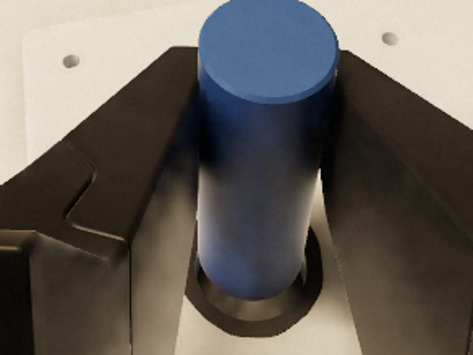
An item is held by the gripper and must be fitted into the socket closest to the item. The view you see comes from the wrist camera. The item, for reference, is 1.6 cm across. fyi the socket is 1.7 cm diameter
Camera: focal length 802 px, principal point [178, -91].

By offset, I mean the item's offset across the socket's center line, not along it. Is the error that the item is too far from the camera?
Yes

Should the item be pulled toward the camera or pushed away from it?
pulled

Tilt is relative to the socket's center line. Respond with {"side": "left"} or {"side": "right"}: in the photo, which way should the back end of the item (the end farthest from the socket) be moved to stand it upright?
{"side": "left"}

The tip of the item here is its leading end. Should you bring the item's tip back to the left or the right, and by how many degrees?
The right, 2°
